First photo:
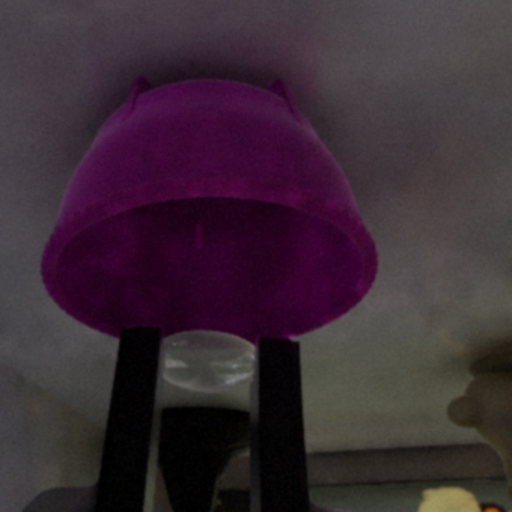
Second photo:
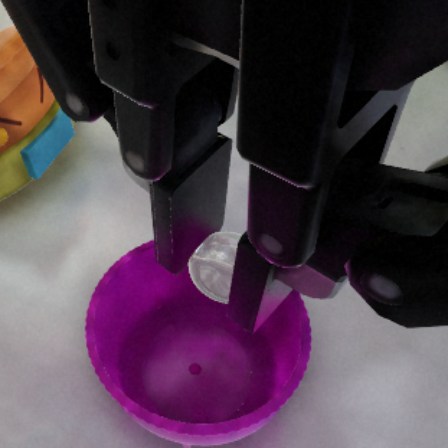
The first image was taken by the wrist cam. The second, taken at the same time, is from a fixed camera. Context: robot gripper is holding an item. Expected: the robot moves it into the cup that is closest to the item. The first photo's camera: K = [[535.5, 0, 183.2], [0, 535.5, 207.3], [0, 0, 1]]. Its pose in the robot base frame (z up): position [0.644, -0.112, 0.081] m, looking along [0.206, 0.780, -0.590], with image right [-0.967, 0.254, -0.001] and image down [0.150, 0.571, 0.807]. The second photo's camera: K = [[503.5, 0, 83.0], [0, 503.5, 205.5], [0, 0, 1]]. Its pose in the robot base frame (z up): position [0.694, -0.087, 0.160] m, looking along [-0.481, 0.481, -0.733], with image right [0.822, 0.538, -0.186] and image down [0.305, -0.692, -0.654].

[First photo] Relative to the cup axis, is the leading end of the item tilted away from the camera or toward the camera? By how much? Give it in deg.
away, 1°
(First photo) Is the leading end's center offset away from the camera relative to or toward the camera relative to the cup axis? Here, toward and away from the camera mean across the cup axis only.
away
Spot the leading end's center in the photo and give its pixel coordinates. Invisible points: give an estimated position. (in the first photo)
(207, 348)
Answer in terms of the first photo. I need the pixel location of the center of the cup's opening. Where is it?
(208, 289)
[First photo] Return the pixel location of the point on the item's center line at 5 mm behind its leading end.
(206, 373)
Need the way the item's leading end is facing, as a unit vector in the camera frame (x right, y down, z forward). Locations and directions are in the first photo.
[0.07, -0.80, 0.60]
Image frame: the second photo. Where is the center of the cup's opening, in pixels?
(192, 318)
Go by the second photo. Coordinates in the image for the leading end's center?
(228, 271)
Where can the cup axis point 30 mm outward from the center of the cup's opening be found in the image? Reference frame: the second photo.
(188, 253)
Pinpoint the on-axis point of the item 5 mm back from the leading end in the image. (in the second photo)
(229, 261)
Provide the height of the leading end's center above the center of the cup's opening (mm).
5.0 mm
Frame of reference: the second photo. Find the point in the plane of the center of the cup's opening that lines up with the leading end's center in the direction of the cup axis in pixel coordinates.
(227, 281)
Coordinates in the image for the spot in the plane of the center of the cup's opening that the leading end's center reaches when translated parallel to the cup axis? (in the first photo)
(206, 325)
